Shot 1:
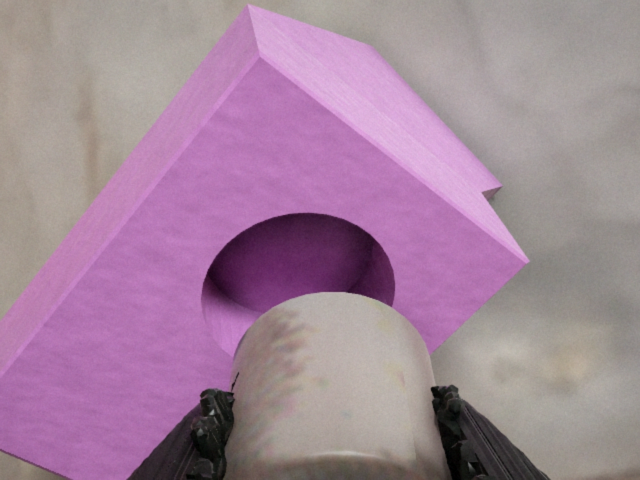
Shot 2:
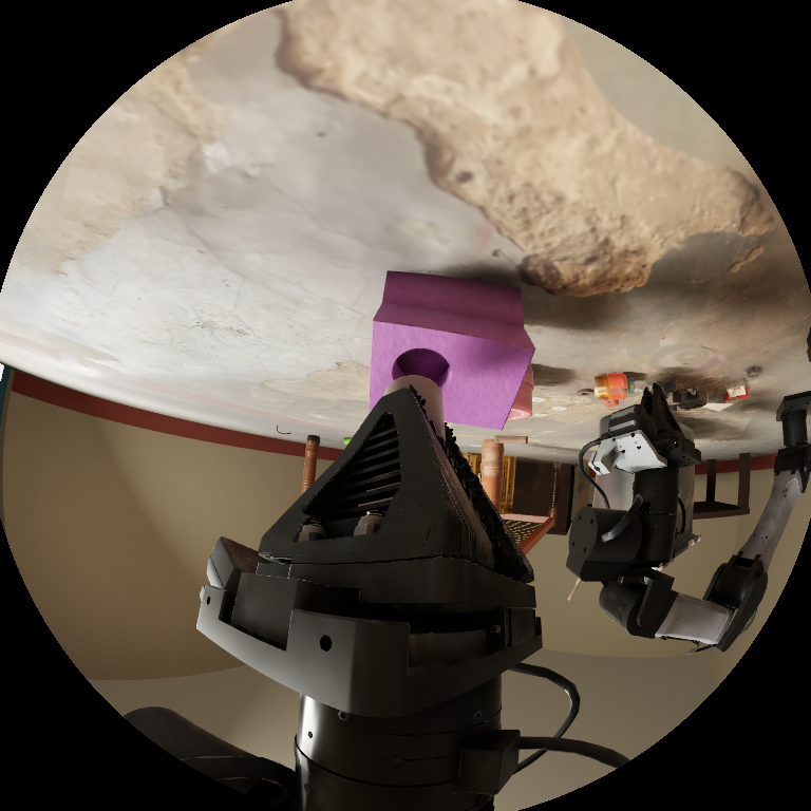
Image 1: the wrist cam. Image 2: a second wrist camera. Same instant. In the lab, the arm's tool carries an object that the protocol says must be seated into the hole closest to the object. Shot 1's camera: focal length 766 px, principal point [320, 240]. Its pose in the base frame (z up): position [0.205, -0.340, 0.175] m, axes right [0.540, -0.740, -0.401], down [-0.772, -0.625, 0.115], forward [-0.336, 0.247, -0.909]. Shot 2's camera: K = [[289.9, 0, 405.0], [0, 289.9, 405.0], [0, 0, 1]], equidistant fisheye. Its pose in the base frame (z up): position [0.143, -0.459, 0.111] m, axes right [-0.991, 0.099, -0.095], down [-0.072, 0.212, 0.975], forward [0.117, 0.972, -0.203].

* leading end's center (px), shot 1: [331, 370]
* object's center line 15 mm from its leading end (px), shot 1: [333, 449]
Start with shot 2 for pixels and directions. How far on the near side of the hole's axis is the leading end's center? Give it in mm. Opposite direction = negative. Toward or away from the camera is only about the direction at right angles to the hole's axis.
0
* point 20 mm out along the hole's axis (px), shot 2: [418, 397]
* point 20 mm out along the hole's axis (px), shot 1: [316, 378]
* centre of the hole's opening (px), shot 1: [299, 298]
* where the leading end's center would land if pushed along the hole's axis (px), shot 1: [311, 288]
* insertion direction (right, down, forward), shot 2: [0.11, -0.62, 0.77]
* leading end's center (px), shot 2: [413, 396]
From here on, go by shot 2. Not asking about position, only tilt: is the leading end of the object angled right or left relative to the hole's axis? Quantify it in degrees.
left, 4 degrees
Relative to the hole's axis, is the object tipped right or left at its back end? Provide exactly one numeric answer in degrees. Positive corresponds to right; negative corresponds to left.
+4
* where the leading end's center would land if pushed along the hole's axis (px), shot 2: [416, 373]
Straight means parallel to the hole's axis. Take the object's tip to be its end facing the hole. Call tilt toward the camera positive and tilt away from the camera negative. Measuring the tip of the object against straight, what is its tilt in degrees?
+6°
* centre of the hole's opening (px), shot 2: [421, 374]
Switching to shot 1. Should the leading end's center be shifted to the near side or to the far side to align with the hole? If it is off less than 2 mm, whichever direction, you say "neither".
neither
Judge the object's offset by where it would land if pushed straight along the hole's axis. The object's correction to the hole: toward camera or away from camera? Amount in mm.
Away from camera, 1 mm.
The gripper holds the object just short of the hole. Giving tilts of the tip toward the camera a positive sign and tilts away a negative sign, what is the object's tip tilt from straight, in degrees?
-2°
